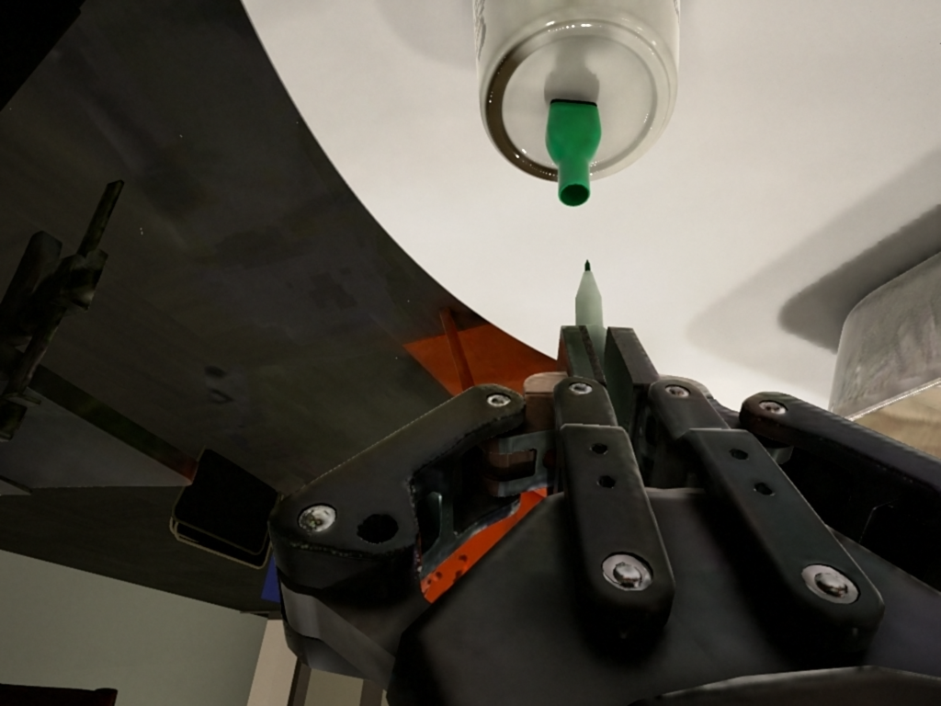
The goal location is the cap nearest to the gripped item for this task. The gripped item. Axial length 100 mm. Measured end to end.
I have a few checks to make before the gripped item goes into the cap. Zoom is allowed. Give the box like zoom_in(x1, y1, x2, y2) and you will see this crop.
zoom_in(440, 110, 680, 350)
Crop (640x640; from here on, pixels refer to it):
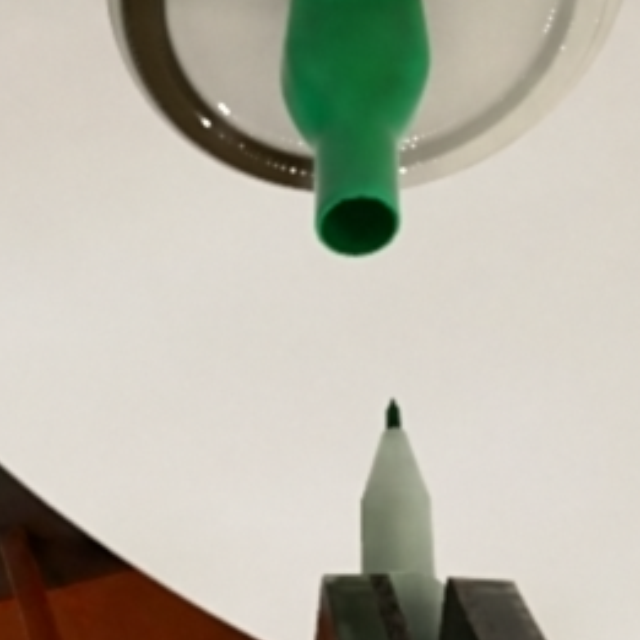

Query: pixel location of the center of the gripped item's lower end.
[392, 395]

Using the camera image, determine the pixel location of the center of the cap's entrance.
[357, 226]

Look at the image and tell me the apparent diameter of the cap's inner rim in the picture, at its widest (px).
75 px

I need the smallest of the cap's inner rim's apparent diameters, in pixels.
57 px

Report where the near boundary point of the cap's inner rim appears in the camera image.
[356, 197]

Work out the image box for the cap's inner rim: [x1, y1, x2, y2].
[320, 197, 395, 254]

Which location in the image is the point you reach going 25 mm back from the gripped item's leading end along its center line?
[399, 589]

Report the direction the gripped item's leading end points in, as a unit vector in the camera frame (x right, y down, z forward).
[0.03, -0.95, 0.32]

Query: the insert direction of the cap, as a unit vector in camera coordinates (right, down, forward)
[0.08, -0.84, 0.54]

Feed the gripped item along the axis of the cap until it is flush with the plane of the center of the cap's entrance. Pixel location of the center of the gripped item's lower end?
[387, 256]

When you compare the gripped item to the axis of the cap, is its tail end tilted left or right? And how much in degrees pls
0°

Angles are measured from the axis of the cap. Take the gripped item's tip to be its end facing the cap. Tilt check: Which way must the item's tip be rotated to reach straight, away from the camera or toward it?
The tip must be rotated 14° away from the camera.

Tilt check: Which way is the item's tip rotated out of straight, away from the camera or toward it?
The tip is rotated 14° toward the camera.

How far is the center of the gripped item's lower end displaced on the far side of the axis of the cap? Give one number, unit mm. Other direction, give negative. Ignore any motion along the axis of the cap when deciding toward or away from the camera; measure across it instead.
5

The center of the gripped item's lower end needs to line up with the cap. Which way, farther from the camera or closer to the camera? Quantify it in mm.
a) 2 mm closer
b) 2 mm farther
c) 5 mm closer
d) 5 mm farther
c
